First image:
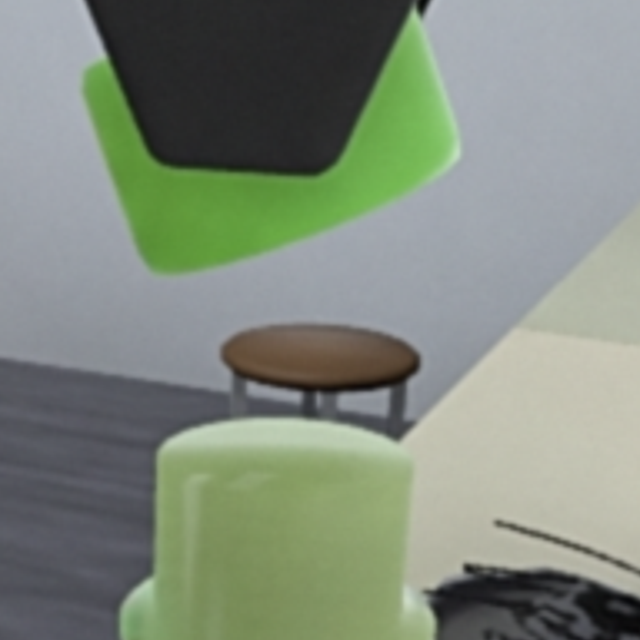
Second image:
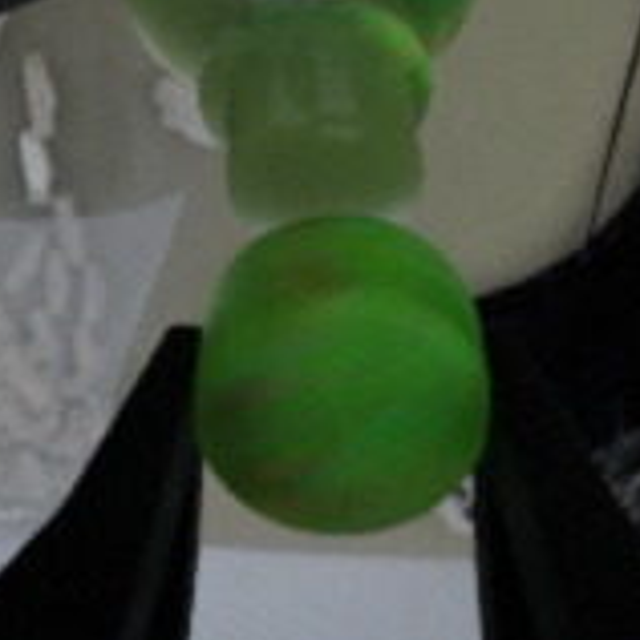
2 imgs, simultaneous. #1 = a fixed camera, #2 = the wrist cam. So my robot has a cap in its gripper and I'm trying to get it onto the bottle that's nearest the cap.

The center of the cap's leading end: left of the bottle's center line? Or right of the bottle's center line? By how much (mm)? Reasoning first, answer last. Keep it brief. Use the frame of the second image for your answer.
Leading end at (340, 334), bottle at (326, 184)
Gap along the axis ≈ 23.7 mm
Pushed straight on, it lands at (324, 186)
Its miss has a component of 1.6 px left
Scale that way ≈ 8.21 px/mm
Offset = 1.6 / 8.21 = 0.2 mm
So: 0.2 mm left

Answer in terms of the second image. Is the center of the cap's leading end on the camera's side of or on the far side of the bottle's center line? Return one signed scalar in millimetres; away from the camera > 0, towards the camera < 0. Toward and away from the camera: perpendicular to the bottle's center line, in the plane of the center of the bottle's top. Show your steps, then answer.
The second image: leading end at (340, 334), bottle at (326, 184)
The first image: leading end at (303, 206), bottle at (286, 455)
Let g be the gap along the axis, d the offset away from the second image's camera, and s the offset to the right in the second image
s ≈ -0.2 mm
In the second image it looks 16.9 mm out along the axis: 0.7 g + 0.71 d = 16.9
In the first image it looks 0.4 mm across the axis (right is positive): 1.0 d + 0.05 s = 0.4
Solving: g = 23.7 mm, d = 0.4 mm
So: 0.4

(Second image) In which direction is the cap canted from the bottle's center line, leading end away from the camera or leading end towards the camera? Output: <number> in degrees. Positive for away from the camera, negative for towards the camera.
24

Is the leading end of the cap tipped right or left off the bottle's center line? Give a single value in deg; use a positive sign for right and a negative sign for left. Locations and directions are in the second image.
2
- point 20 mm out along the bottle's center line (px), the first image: (296, 246)
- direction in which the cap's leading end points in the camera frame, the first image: [0.32, 0.88, 0.36]
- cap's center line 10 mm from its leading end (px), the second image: (341, 377)
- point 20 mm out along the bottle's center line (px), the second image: (338, 306)
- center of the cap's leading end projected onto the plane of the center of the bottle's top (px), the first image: (290, 456)
